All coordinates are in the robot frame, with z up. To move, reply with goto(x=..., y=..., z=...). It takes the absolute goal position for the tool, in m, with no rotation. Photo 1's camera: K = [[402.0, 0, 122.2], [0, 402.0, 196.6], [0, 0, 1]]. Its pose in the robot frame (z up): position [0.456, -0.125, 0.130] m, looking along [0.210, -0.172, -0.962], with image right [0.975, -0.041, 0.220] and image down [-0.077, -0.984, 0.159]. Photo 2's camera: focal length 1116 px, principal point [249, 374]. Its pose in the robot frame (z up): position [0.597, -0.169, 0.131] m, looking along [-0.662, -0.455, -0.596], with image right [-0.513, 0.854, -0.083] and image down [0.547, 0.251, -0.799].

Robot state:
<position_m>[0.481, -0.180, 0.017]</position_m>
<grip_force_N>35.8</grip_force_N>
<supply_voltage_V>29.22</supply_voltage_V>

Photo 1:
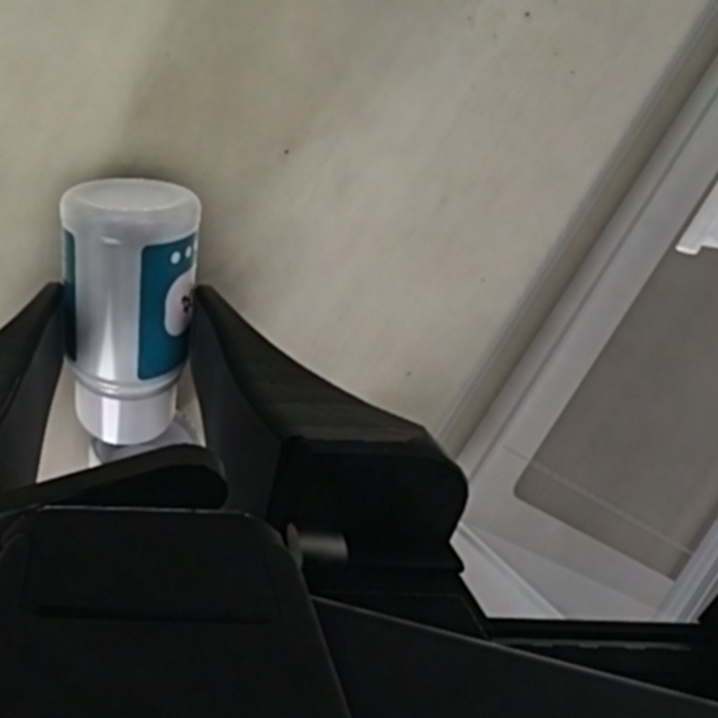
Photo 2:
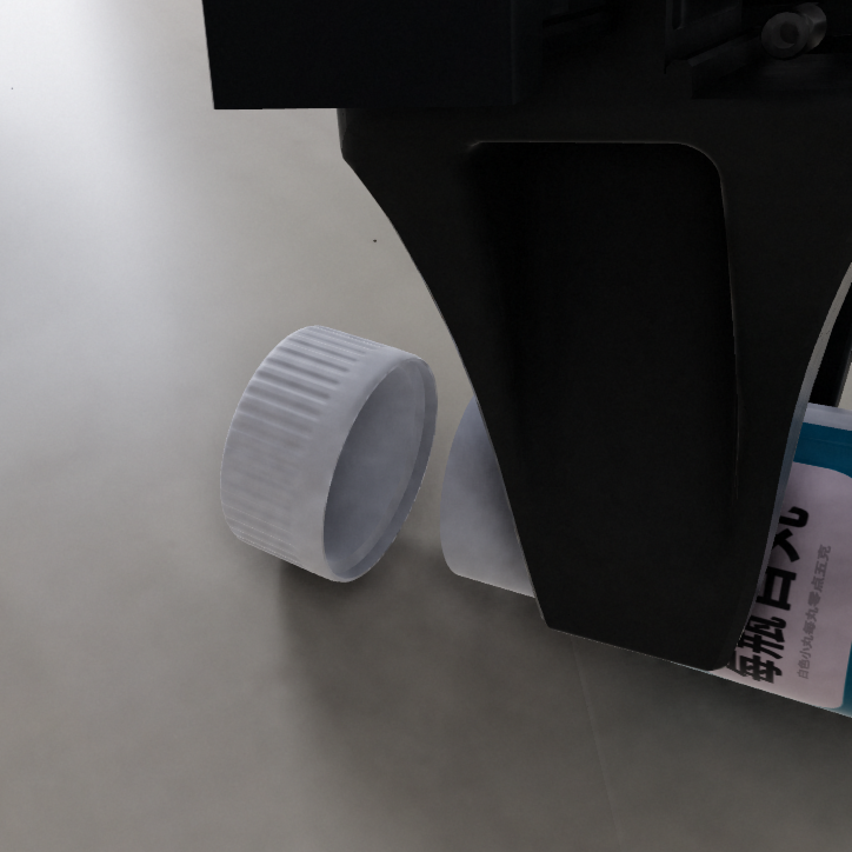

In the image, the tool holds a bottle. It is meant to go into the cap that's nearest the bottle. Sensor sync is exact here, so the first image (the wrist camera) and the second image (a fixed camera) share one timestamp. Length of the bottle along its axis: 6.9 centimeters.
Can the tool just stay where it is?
goto(x=0.481, y=-0.180, z=0.017)

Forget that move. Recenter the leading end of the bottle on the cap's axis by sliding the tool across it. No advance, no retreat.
goto(x=0.488, y=-0.180, z=0.017)
